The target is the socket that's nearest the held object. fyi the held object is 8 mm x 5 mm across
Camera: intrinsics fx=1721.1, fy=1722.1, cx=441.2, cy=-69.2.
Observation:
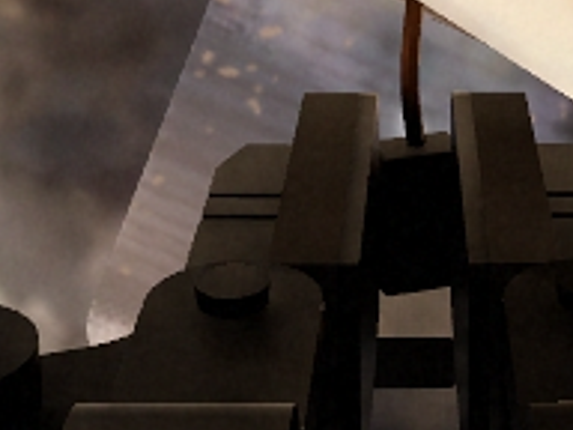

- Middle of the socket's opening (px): (396, 362)
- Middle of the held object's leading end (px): (417, 280)
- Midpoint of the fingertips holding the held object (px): (414, 222)
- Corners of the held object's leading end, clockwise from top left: (369, 275), (448, 262), (465, 286), (384, 299)
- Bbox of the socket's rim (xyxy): [335, 337, 455, 389]
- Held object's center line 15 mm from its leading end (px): (416, 134)
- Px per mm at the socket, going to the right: 10.6
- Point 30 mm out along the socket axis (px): (390, 76)
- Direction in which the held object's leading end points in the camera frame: [0.00, 0.96, 0.28]
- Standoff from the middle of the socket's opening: 7 mm
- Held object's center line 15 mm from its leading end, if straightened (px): (414, 140)
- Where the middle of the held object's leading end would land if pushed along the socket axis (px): (418, 341)
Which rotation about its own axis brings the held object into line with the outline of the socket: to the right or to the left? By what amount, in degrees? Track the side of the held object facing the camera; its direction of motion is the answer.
19 degrees left
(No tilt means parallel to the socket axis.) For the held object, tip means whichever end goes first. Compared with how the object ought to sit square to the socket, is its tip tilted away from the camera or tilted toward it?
Toward it
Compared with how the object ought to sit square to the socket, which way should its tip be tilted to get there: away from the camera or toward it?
Away from the camera
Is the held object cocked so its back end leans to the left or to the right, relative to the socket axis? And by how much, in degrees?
1 degree right
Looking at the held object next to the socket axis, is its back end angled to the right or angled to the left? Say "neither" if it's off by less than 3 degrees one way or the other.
neither
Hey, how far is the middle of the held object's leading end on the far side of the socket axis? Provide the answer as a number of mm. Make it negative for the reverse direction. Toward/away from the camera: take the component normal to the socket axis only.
3
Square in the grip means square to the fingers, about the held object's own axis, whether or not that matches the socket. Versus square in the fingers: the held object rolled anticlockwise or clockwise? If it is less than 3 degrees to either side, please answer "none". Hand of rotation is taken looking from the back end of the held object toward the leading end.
Anticlockwise
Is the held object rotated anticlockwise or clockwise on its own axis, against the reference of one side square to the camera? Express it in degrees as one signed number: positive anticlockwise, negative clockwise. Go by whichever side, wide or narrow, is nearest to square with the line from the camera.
18
